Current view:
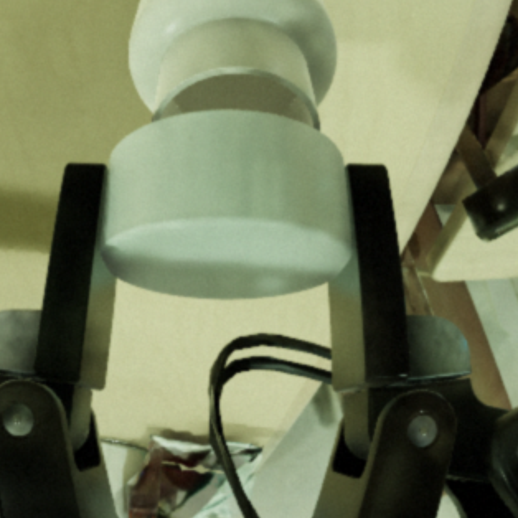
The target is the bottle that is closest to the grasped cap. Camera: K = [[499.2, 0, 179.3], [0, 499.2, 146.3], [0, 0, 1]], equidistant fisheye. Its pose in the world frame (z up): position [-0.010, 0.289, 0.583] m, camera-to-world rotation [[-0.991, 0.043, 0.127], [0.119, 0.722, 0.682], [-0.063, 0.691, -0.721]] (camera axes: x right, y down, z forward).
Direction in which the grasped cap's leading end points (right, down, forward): [0.05, -0.86, 0.52]

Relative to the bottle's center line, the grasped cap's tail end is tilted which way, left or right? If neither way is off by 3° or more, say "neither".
neither
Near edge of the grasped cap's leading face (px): (223, 108)
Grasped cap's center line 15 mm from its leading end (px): (225, 252)

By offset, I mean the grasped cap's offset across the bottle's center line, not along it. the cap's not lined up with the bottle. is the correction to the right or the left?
to the right

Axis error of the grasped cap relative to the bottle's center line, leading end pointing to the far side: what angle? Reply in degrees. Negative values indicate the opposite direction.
-15

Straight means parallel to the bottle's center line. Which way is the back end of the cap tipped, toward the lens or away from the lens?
Away from the lens
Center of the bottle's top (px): (235, 138)

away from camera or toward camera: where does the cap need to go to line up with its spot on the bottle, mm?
toward camera, 1.4 mm

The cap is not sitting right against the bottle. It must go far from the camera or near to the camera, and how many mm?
Near to the camera, by 1.4 mm.

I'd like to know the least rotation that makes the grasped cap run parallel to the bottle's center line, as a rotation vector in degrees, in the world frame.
[15, -1, 0]

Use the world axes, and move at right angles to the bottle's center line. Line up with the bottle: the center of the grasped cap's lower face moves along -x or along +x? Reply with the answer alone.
-x
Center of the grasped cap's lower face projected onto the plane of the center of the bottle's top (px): (226, 143)

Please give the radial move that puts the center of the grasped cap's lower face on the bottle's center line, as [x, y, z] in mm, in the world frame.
[-2.0, -1.3, 0.0]
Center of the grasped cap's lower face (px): (226, 176)
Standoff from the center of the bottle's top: 9.2 mm
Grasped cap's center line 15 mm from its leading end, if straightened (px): (226, 242)

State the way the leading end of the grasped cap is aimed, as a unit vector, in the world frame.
[-0.02, -0.26, -0.97]
